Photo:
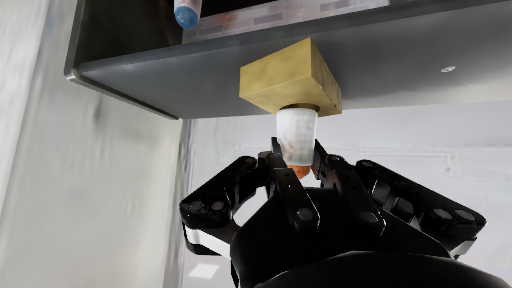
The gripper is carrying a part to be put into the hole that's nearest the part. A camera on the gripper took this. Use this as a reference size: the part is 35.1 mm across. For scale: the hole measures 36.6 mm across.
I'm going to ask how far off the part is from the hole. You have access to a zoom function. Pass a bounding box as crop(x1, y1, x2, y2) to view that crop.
crop(230, 70, 360, 200)
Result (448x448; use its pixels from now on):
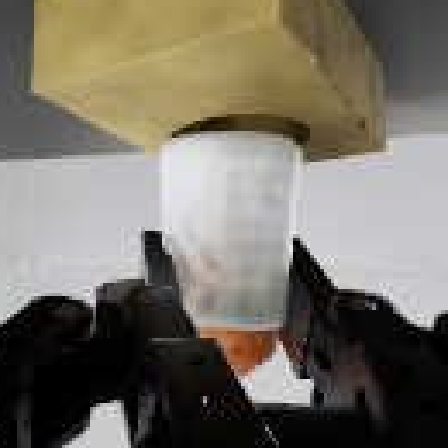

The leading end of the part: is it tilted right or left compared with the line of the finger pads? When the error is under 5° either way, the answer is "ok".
ok

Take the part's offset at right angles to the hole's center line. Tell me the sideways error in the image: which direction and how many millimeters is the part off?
Left, 2.3 mm

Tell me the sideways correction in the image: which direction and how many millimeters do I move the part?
Right, 2.3 mm

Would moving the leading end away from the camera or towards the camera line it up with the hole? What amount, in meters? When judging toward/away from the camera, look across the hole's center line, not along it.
Can't tell exactly from this view: probably between 0.0010 m away and 0.0130 m away. I'd look again from closer, or from another side.

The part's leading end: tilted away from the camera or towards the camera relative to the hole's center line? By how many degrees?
Towards, 8.1°

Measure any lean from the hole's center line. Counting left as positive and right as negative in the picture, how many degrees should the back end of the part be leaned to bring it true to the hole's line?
-2.6°

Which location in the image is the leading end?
(229,143)

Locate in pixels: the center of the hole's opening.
(238,139)

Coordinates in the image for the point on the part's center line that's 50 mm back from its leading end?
(221,337)

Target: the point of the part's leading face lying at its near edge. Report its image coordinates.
(227,128)

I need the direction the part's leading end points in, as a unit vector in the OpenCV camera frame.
[0.04, -1.00, 0.00]

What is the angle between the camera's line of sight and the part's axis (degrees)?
79.3°

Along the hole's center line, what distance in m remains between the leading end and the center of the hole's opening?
0.0028 m

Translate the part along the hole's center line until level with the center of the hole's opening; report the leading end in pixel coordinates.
(229,132)

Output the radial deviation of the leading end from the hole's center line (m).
0.0064 m
